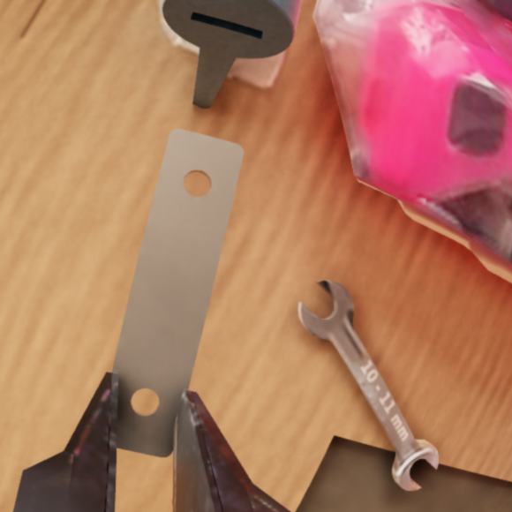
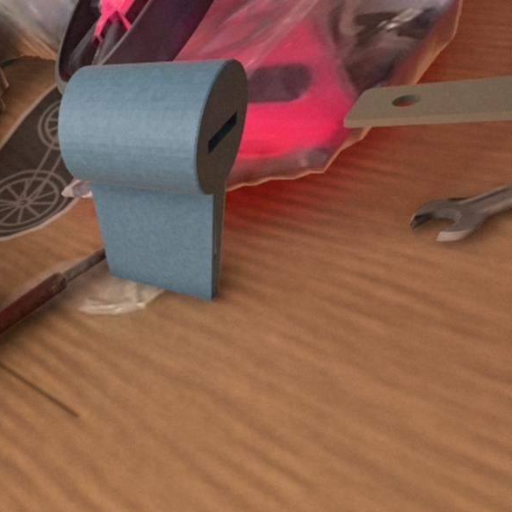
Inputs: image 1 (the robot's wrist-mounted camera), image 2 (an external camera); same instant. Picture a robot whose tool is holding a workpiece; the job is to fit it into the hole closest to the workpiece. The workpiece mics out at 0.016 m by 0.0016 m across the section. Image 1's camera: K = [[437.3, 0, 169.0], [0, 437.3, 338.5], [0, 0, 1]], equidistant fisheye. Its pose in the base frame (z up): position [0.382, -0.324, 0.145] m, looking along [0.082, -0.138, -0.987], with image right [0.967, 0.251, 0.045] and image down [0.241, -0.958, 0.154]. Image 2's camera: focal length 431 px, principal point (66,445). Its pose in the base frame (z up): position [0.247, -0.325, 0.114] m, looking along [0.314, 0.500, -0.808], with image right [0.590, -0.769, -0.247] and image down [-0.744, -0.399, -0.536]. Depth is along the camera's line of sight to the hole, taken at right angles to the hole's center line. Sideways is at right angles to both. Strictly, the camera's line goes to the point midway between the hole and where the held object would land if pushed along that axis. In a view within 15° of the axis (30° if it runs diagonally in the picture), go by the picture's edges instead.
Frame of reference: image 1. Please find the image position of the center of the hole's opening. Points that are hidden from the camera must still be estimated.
(227,24)

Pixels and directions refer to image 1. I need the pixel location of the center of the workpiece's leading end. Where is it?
(208,137)

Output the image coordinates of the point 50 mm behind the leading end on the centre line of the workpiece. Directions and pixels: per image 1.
(152,368)

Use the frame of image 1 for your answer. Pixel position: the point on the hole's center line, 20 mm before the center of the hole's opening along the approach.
(208,91)

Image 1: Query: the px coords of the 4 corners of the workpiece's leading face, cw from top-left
(172,126), (245,145), (243,148), (171,129)

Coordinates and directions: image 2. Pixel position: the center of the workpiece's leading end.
(353,108)

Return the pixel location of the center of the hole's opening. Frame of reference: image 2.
(222,132)

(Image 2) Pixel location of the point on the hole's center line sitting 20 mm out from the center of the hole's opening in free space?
(292,134)

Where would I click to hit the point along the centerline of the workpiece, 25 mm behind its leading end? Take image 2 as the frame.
(482,99)

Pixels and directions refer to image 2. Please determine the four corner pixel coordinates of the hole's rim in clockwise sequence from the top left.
(237,109), (236,123), (207,155), (208,141)

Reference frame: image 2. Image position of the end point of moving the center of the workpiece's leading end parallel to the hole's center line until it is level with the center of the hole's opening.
(227,107)

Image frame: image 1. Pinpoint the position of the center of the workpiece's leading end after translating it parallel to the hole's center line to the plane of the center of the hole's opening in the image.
(241,16)

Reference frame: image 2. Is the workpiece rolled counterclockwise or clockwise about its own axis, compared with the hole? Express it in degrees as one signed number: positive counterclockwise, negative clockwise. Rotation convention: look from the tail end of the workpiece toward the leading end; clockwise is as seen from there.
0

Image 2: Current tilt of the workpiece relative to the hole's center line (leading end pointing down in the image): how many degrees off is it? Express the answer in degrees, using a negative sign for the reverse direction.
4

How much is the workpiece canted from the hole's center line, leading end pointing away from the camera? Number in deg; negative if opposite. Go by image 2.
1

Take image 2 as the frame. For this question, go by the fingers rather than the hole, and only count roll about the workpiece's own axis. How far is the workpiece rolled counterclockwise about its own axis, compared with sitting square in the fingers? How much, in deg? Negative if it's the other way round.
6

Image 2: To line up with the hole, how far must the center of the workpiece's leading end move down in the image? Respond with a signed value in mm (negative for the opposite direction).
6
